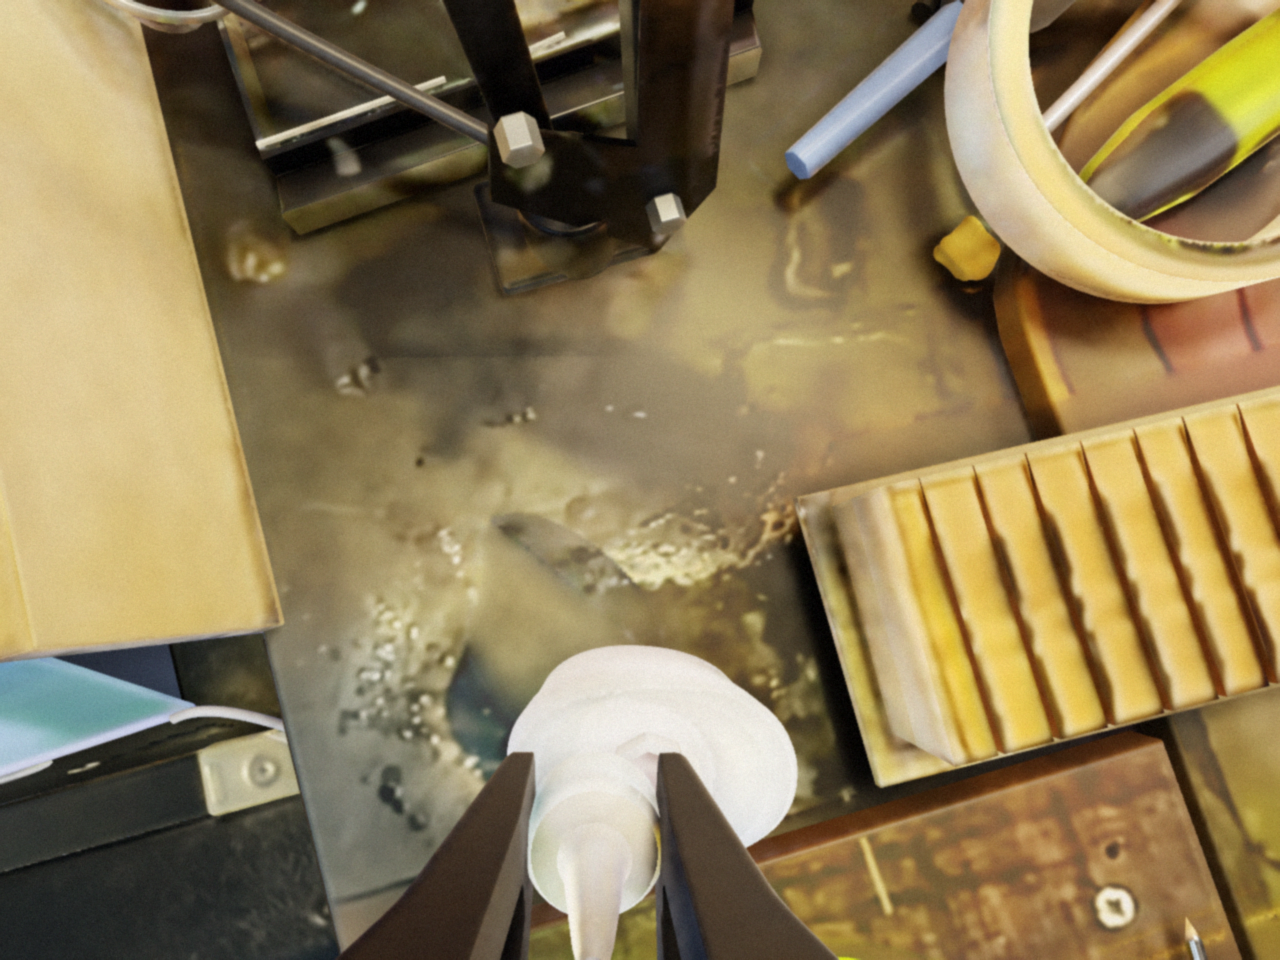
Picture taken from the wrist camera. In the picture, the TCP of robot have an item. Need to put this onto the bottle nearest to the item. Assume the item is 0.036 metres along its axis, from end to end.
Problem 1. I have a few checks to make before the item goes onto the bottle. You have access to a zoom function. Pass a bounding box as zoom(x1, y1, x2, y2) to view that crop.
zoom(390, 660, 680, 950)
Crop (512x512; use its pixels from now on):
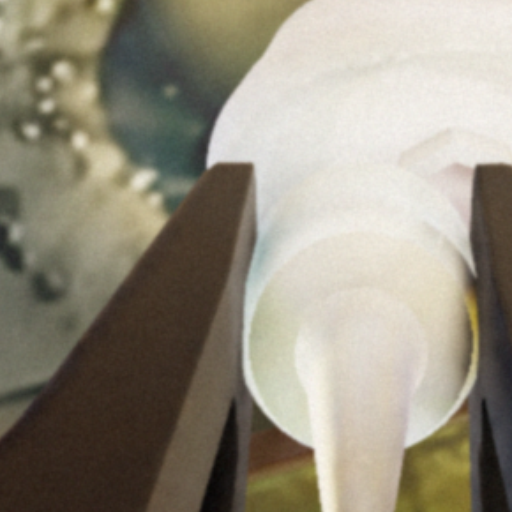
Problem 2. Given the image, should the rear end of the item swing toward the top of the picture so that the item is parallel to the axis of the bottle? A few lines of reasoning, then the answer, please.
Leading end at (362, 276)
30 mm back along its center line: (358, 492)
If it were straight, that would be at (340, 426)
The difference has a component of 67.9 px toward the bottom of the picture
At about 20.24 px/mm, that's 67.9 / 20.24 = 3.4 mm
Its rear end leans asin(3.4 / 30) = 7° that way, so its leading end points toward the top of the picture
Final answer: yes
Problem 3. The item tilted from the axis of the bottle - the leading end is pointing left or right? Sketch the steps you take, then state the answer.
Leading end at (362, 276)
30 mm back along its center line: (358, 492)
If it were straight, that would be at (340, 426)
The difference has a component of 18.4 px right
At about 19.16 px/mm, that's 18.4 / 19.16 = 1.0 mm
Its rear end leans asin(1.0 / 30) = 2° that way, so its leading end points left
Final answer: left
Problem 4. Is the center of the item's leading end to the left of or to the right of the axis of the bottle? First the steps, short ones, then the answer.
Leading end at (362, 276), bottle at (461, 227)
Gap along the axis ≈ 5.7 mm
Pushed straight on, it lands at (365, 257)
Its miss has a component of 96.2 px left
Scale that way ≈ 13.22 px/mm
Offset = 96.2 / 13.22 = 7.3 mm
Final answer: left
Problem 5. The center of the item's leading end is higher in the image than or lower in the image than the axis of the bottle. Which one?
lower
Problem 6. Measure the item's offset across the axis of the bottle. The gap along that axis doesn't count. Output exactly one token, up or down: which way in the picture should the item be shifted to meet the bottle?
up
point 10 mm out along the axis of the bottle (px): (465, 259)
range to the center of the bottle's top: 12.2 cm
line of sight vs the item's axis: 20°
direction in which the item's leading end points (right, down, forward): [-0.04, 0.02, 1.00]
